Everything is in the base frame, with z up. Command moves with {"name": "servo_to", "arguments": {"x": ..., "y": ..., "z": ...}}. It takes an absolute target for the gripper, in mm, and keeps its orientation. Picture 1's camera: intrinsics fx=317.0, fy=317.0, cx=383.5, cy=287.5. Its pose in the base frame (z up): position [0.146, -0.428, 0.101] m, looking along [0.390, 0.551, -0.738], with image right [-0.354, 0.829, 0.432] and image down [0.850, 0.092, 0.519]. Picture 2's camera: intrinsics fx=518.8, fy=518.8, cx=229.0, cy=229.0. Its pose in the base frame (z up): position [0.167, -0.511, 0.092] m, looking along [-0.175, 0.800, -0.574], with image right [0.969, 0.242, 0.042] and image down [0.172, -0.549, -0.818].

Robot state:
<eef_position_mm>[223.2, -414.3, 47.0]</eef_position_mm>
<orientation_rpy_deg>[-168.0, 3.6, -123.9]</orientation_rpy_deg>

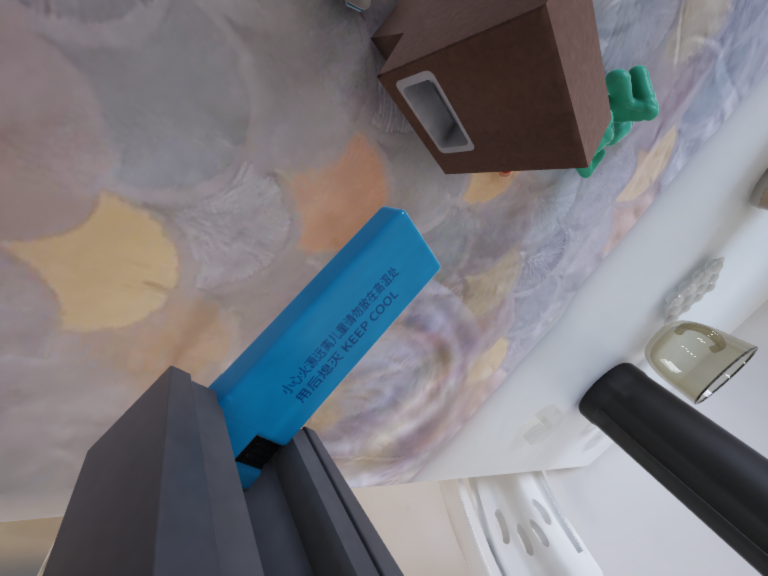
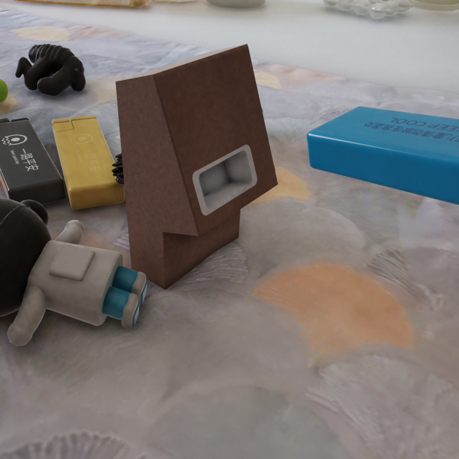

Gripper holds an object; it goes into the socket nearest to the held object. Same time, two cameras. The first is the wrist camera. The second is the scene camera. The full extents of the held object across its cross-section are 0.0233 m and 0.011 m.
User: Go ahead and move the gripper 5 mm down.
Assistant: {"name": "servo_to", "arguments": {"x": 223.2, "y": -414.3, "z": 42.0}}
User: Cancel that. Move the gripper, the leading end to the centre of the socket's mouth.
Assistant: {"name": "servo_to", "arguments": {"x": 191.2, "y": -405.8, "z": 22.9}}
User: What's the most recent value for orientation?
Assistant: [-168.0, 3.6, -123.9]
